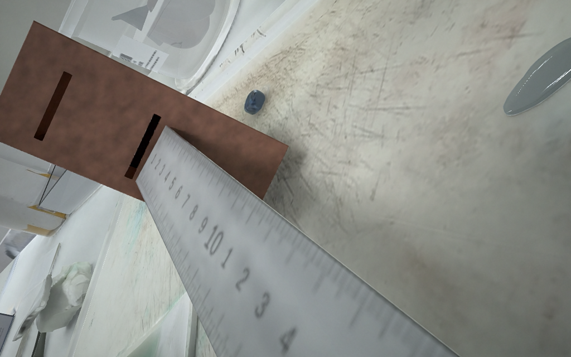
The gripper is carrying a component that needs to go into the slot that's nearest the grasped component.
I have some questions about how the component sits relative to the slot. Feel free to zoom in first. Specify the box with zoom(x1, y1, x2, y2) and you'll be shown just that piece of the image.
zoom(60, 60, 210, 210)
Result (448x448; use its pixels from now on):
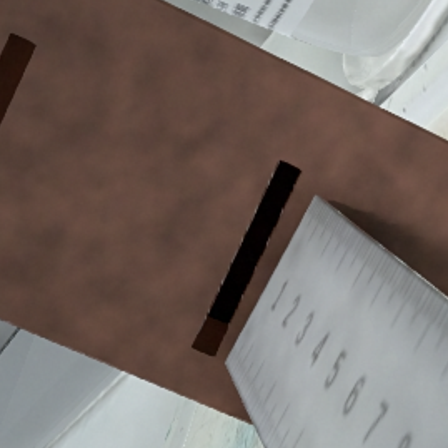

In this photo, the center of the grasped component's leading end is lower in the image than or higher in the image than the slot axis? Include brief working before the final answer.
Leading end at (273, 280), slot at (246, 258)
Gap along the axis ≈ 1.7 mm
Pushed straight in, it lands at (273, 279)
Its miss has a component of 20.7 px toward the bottom of the picture
Scale that way ≈ 7.55 px/mm
Offset = 20.7 / 7.55 = 2.7 mm
Final answer: Lower

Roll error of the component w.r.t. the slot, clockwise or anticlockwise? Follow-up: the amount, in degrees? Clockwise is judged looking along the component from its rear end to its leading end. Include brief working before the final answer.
Across its leading end, its midline runs from (228, 363) to (318, 197)
Matched to the slot, that would run from (233, 366) to (313, 194)
So it's rolled about 3° clockwise
Final answer: 3 deg clockwise

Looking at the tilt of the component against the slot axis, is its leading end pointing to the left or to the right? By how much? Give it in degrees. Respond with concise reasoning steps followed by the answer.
Leading end at (273, 280)
50 mm back along its center line: (340, 370)
If it were straight, that would be at (256, 341)
The difference has a component of 82.8 px to the right
At about 10.32 px/mm, that's 82.8 / 10.32 = 8.0 mm
Its rear end leans asin(8.0 / 50) = 9° that way, so its leading end points to the left
Final answer: 9 deg left

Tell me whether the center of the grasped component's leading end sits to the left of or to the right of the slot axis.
Right

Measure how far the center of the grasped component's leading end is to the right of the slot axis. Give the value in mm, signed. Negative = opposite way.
3.3

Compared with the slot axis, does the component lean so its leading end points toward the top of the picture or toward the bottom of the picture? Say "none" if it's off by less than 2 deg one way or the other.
Up
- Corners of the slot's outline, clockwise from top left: (278, 158), (302, 170), (214, 357), (190, 347)
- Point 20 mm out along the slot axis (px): (237, 276)
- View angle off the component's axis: 13 deg
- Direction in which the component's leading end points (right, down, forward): [-0.38, -0.23, 0.90]
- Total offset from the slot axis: 4.3 mm
